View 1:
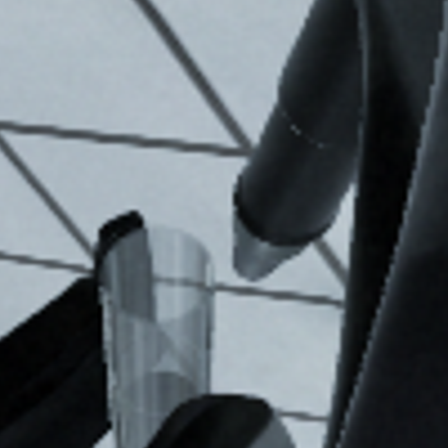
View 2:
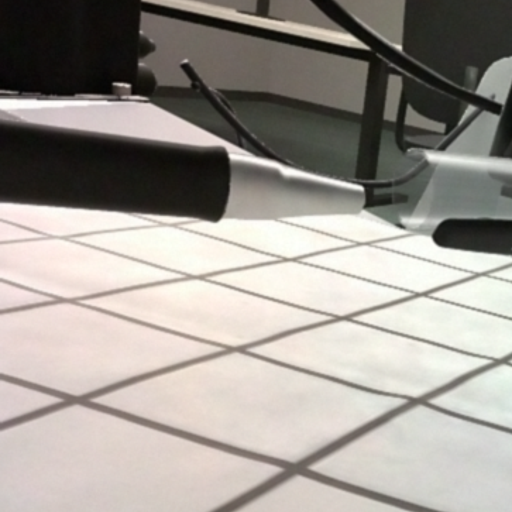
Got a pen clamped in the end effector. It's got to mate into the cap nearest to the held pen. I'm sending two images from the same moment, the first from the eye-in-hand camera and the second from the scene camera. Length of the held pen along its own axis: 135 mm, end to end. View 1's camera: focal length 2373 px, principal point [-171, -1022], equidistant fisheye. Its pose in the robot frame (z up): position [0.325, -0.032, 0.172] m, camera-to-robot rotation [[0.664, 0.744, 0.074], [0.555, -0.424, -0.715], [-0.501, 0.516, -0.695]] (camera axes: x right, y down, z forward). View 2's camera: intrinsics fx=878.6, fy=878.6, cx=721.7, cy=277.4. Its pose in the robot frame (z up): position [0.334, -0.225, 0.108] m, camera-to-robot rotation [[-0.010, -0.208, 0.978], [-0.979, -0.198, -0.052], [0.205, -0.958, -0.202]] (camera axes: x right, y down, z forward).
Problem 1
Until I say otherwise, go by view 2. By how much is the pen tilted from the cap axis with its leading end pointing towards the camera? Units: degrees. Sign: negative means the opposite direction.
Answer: 10
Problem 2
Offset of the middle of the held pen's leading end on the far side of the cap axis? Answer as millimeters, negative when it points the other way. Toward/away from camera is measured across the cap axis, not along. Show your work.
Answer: View 2: leading end at [361, 199], cap at [412, 189]
View 1: leading end at [252, 263], cap at [157, 274]
Let g be the gap along the axis, d the offset away from view 2's camera, and s the offset downward in view 2
s ≈ 1.6 mm
In view 2 it looks 5.9 mm out along the axis: 0.87 g + 0.5 d = 5.9
In view 1 it looks 8.0 mm across the axis (right is positive): 0.96 d + 0.27 s = 8.0
Solving: g = 2.3 mm, d = 7.9 mm
So: 7.9
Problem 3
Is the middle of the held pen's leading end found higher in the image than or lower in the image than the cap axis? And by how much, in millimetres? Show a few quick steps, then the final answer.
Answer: Leading end at [361, 199], cap at [412, 189]
Gap along the axis ≈ 2.2 mm
Pushed straight in, it lands at [379, 200]
Its miss has a component of 13.5 px down in the image
Scale that way ≈ 8.18 px/mm
Offset = 13.5 / 8.18 = 1.7 mm
So: 1.7 mm lower
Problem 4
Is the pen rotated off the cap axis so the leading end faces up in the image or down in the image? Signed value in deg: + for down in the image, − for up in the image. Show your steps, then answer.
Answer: Leading end at [361, 199]
30 mm back along its center line: [58, 167]
If it were straight, that would be at [66, 183]
The difference has a component of 16.0 px up in the image
At about 10.07 px/mm, that's 16.0 / 10.07 = 1.6 mm
Its back end leans asin(1.6 / 30) = 3° that way, so its leading end points down in the image
So: 3
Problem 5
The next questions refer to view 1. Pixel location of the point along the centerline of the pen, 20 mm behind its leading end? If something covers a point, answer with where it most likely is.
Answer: [297, 178]
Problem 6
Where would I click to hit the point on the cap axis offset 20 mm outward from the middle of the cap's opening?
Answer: [154, 170]
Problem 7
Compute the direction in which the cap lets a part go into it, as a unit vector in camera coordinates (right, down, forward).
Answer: [0.12, 0.83, 0.54]
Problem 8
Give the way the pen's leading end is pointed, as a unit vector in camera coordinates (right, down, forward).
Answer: [-0.03, 0.78, 0.63]
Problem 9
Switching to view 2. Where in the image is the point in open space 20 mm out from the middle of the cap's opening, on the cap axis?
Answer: [233, 177]
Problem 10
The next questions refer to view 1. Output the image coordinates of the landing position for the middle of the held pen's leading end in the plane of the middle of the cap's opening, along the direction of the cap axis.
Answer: [251, 274]
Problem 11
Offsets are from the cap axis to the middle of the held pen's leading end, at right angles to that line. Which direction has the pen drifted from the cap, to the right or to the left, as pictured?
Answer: It has drifted to the right.
